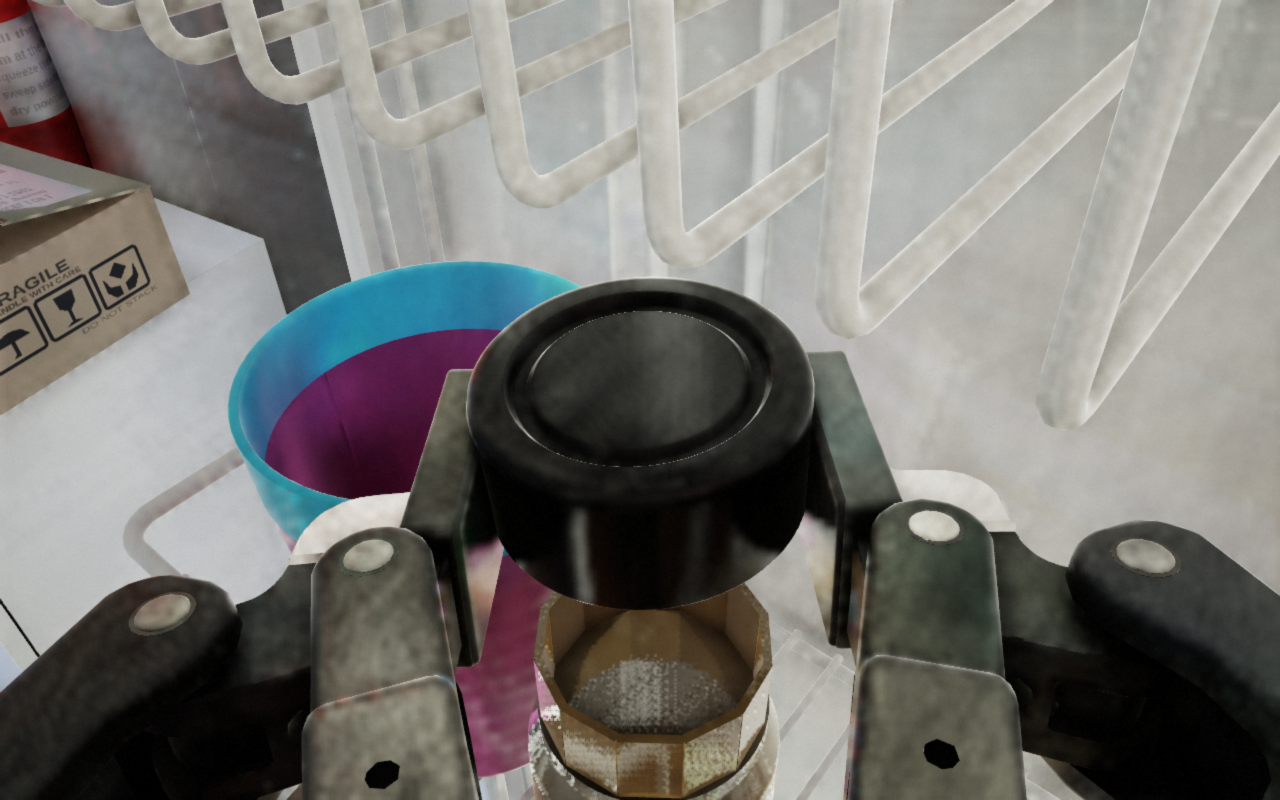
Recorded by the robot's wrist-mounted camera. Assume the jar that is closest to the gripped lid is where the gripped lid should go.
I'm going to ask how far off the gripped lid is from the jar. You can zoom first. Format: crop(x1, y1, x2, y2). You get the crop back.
crop(430, 190, 1040, 800)
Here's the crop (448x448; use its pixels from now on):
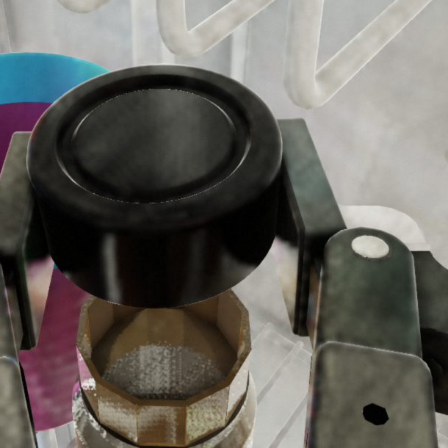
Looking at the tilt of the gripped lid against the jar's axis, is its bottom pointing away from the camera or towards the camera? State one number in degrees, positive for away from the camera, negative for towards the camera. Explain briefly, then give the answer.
If it were straight, the gripped lid would be seen about 46° from end-on
It's seen about 44° from end-on
Its back end leans 46 - 44 = 2° towards the camera, so its bottom points away from the camera
Answer: 2
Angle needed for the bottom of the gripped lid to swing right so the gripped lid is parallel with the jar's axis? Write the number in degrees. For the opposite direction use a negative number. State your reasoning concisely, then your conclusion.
Bottom at (160, 213)
10 mm back along its center line: (156, 175)
If it were straight, that would be at (160, 173)
The difference has a component of 3.4 px left
At about 5.59 px/mm, that's 3.4 / 5.59 = 0.6 mm
Its back end leans asin(0.6 / 10) = 3° that way, so its bottom points right
Answer: -3
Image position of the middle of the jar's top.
(163, 327)
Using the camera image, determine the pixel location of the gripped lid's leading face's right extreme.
(277, 208)
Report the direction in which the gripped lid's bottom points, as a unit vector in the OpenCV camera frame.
[0.07, 0.74, 0.67]
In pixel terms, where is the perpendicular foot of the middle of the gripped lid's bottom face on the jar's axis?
(163, 220)
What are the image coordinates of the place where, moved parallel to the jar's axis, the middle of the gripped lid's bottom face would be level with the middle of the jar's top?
(160, 320)
